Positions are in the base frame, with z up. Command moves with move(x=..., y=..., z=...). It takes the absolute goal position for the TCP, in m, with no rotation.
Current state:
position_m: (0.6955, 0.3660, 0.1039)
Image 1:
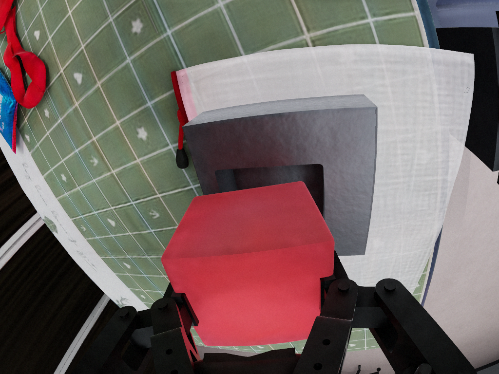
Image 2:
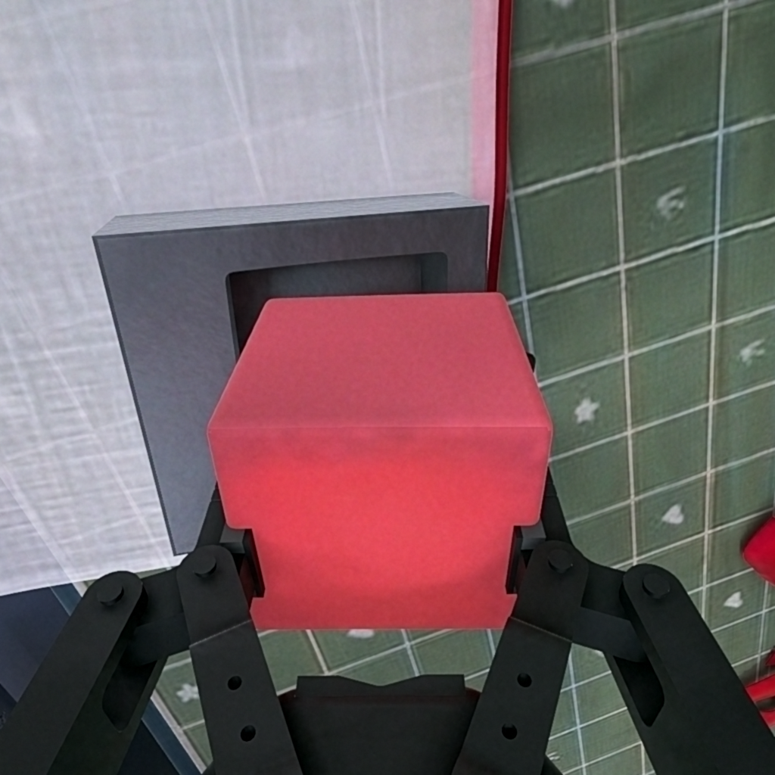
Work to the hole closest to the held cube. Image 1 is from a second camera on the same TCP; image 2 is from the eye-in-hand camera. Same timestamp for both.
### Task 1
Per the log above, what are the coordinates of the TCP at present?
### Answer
(0.6955, 0.3660, 0.1039)
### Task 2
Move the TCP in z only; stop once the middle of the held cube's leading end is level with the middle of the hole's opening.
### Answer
move(x=0.6955, y=0.3660, z=0.0781)
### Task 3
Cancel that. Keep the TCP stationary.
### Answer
move(x=0.6955, y=0.3660, z=0.1039)
